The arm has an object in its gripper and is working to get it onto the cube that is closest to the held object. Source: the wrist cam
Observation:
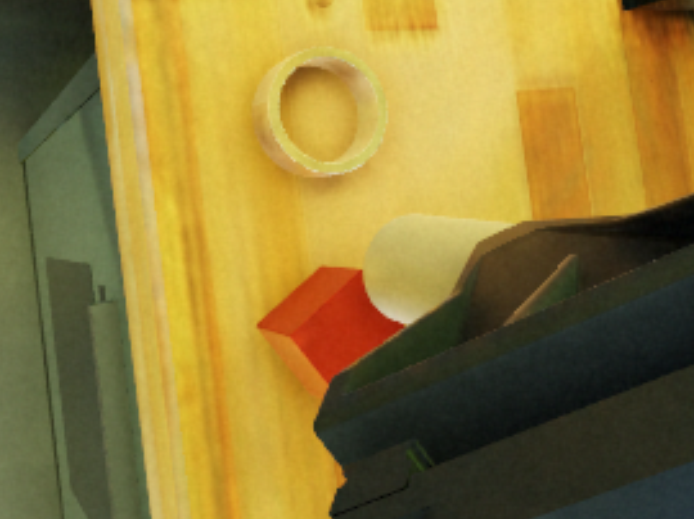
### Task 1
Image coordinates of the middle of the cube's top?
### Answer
(357, 339)

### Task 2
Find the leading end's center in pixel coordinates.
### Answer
(410, 267)

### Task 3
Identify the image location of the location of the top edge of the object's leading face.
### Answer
(420, 214)

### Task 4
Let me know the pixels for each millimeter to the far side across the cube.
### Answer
3.2

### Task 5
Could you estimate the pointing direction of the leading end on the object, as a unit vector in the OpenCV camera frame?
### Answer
[-0.53, 0.04, 0.85]

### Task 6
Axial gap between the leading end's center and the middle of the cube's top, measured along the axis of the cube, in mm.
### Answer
20.6 mm

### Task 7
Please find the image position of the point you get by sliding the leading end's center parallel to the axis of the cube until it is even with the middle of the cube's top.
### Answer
(376, 265)

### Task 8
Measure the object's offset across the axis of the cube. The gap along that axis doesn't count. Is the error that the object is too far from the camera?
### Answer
Yes
